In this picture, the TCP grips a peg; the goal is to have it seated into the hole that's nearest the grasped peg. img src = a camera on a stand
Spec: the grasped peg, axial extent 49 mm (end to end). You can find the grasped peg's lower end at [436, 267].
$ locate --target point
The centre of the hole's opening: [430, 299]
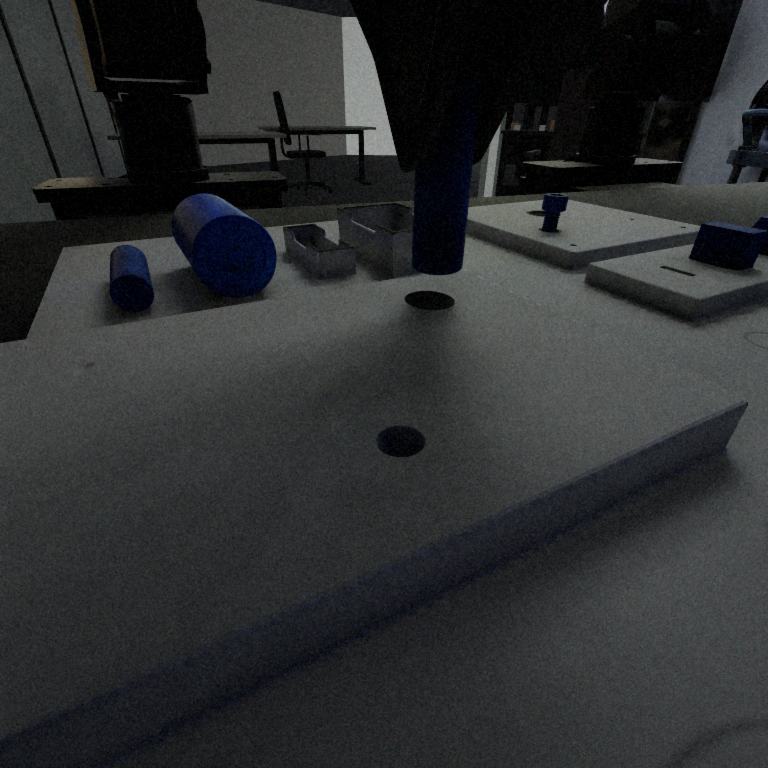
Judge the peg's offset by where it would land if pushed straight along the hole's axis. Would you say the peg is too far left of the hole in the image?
No
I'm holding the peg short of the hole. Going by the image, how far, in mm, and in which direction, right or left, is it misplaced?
1.4 mm, right
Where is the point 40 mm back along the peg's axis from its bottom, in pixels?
[447, 119]
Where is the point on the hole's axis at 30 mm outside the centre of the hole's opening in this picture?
[436, 201]
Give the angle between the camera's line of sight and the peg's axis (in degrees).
73°
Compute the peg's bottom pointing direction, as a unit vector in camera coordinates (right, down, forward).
[0.00, 0.84, 0.54]
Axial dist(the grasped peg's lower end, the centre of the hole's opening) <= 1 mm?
No
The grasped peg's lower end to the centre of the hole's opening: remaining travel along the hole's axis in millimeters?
10.2 mm
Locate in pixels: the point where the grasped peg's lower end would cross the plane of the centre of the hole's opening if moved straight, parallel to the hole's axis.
[434, 298]
